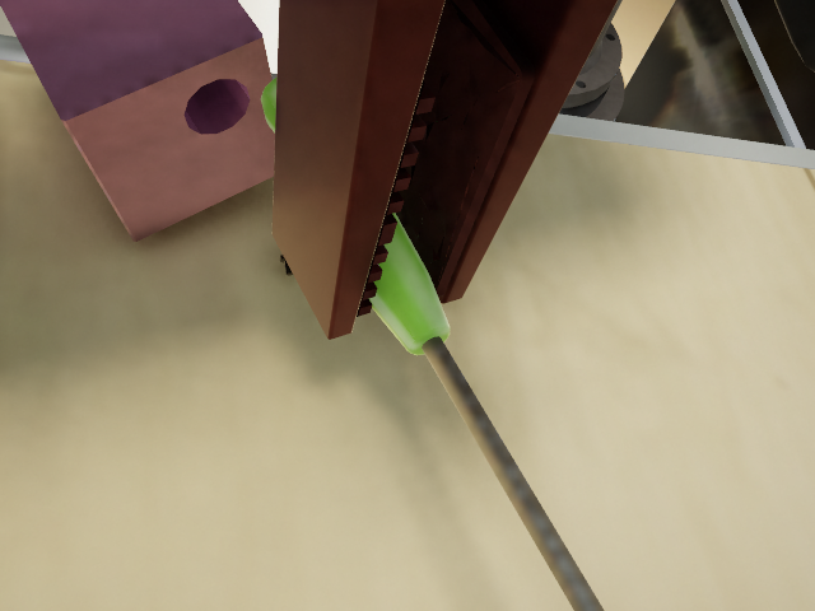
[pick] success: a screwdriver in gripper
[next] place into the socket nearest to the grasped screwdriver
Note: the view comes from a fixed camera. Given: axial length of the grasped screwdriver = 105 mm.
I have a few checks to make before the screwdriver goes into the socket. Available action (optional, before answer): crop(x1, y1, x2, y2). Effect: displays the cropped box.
crop(130, 0, 420, 290)
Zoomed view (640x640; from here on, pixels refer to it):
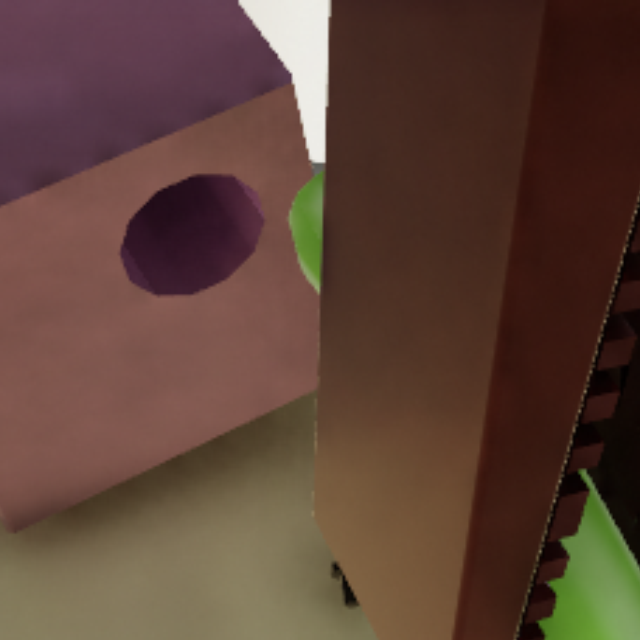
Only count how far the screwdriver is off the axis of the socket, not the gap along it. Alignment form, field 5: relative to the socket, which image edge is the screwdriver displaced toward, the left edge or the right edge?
Right edge
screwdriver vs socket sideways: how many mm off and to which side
11.2 mm, right
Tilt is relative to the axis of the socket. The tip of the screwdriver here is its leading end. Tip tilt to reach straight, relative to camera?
4° toward the camera.
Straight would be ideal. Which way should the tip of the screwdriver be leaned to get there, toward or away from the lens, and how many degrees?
Toward the lens, 4°
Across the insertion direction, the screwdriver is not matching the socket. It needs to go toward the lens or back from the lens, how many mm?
Back from the lens, 1.9 mm.
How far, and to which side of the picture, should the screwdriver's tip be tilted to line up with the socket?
4° to the left
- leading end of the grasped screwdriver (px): [338, 204]
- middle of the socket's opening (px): [193, 237]
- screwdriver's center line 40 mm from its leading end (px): [555, 575]
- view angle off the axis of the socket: 47°
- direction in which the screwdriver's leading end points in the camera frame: [-0.45, -0.77, 0.45]
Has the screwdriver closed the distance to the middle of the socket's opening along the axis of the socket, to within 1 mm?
no
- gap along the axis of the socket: 7.4 mm
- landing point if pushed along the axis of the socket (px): [297, 146]
